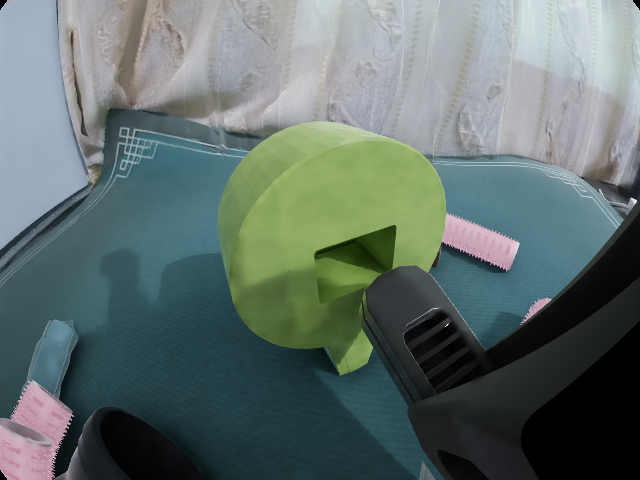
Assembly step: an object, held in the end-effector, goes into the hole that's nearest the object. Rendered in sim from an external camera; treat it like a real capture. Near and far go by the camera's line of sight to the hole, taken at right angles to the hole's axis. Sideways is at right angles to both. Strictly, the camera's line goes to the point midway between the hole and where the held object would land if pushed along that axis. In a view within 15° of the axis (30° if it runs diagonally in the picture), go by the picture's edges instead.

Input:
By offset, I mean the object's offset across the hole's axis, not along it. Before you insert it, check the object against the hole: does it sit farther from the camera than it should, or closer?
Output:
Farther
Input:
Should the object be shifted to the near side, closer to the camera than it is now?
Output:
Yes
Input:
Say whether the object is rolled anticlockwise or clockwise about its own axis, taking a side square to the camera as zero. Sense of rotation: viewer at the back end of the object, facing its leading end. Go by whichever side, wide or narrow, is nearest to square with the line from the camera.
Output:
clockwise
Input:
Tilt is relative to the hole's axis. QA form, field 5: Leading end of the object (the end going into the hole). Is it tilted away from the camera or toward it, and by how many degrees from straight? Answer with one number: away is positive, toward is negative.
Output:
-16.2°
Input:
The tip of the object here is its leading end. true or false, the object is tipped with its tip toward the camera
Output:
true
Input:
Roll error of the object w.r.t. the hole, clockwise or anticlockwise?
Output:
anticlockwise
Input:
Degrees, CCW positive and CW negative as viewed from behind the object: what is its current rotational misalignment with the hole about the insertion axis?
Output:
4.2°
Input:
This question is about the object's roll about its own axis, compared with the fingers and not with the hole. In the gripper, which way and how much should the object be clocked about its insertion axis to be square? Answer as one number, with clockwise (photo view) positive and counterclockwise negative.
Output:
3.2°
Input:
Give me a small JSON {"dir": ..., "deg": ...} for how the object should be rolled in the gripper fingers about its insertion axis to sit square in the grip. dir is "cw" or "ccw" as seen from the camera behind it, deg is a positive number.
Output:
{"dir": "cw", "deg": 3.2}
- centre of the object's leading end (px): [383, 283]
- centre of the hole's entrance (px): [358, 265]
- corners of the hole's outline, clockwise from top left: [313, 251], [396, 223], [391, 275], [319, 305]
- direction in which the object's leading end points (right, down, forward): [-0.43, -0.72, 0.55]
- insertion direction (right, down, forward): [-0.41, -0.49, 0.77]
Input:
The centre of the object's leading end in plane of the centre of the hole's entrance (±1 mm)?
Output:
no
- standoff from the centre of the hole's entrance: 7.0 mm
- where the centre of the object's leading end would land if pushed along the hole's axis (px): [370, 269]
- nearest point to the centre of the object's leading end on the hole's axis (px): [371, 279]
